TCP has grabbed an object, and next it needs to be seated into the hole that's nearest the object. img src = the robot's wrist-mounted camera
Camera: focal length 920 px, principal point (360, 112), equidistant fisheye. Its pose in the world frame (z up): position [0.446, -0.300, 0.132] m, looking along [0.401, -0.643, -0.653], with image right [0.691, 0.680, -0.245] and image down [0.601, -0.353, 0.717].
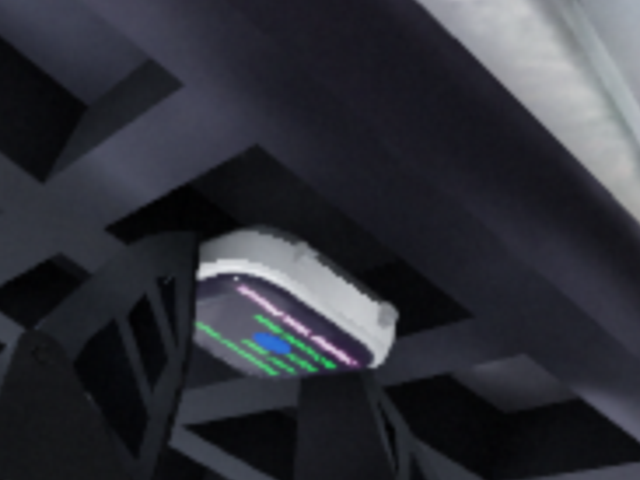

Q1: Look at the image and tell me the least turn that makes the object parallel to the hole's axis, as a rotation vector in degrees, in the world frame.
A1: [-6, 0, 0]

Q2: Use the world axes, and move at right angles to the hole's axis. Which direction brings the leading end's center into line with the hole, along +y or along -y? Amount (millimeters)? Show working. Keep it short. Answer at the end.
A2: Move right ≈ 0.3 mm, along [0.86, 0.50, 0.00]
Move farther from the camera ≈ 3.5 mm, along [0.50, -0.86, 0.00]
y: 0.3 × 0.5 + 3.5 × -0.86 = -2.9 mm
Answer: 2.9 mm -y

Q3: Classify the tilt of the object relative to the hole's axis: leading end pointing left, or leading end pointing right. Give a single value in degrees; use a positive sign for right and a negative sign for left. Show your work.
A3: Leading end at (276, 280)
10 mm back along its center line: (257, 326)
If it were straight, that would be at (260, 325)
The difference has a component of 2.4 px left
At about 5.44 px/mm, that's 2.4 / 5.44 = 0.4 mm
Its back end leans asin(0.4 / 10) = 2° that way, so its leading end points right
Answer: 2

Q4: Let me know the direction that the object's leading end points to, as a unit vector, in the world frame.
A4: [-0.01, 0.10, -1.00]

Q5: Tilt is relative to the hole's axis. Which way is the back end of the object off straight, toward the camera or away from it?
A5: Away from the camera, by 5°.

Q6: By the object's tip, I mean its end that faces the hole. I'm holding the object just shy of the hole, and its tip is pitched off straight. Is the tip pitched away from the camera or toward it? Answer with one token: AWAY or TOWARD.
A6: TOWARD

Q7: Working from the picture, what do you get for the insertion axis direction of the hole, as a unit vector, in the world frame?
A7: [0.00, 0.00, -1.00]

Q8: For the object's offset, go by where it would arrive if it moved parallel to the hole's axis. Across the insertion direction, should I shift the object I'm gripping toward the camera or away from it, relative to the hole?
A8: I should shift it away from the camera.
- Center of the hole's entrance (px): (281, 273)
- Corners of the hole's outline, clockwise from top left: (101, 228), (256, 142), (477, 316), (299, 364)
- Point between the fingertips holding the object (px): (277, 281)
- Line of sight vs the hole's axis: 60°
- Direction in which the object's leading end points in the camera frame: [0.31, -0.75, 0.58]
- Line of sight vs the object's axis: 66°
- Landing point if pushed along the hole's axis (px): (282, 264)
